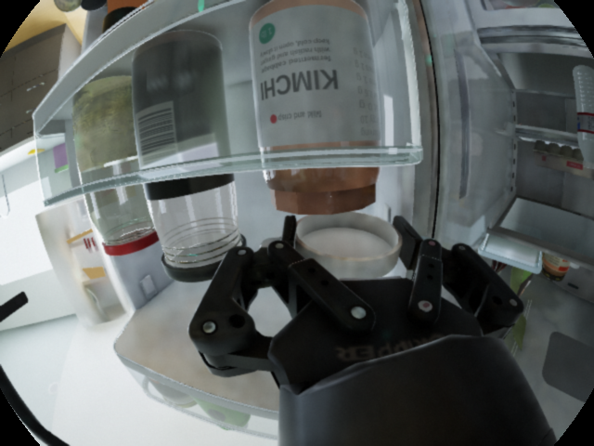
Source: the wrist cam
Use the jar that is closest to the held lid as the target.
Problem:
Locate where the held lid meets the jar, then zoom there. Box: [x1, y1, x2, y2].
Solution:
[230, 70, 480, 320]
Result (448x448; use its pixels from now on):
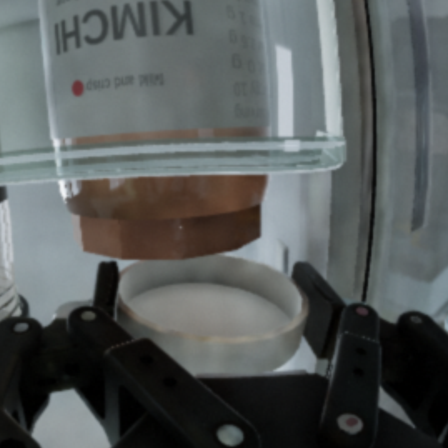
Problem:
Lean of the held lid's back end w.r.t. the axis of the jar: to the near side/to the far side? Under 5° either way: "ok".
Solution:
ok
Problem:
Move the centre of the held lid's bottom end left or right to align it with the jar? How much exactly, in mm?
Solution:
15.1 mm left
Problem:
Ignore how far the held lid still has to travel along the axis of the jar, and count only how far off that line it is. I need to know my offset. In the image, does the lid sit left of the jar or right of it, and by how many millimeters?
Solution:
Right of it, 15.1 mm
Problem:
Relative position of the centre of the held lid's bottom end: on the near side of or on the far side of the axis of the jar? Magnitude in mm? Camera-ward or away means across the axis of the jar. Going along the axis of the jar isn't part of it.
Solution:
Hard to tell from this view: somewhere between 9.0 mm to the near side and 1.0 mm to the far side. A closer look or another angle would help.
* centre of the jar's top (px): (167,231)
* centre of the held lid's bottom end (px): (211,287)
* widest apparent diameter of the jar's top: 185 px
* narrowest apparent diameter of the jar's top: 48 px
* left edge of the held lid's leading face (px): (111,281)
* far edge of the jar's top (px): (170,212)
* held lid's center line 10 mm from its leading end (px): (208,310)
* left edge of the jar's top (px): (77,235)
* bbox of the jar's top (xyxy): [75, 212, 260, 260]
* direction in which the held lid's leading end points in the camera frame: [0.00, -0.91, -0.41]
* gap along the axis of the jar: 21.5 mm
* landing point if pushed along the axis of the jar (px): (210,230)
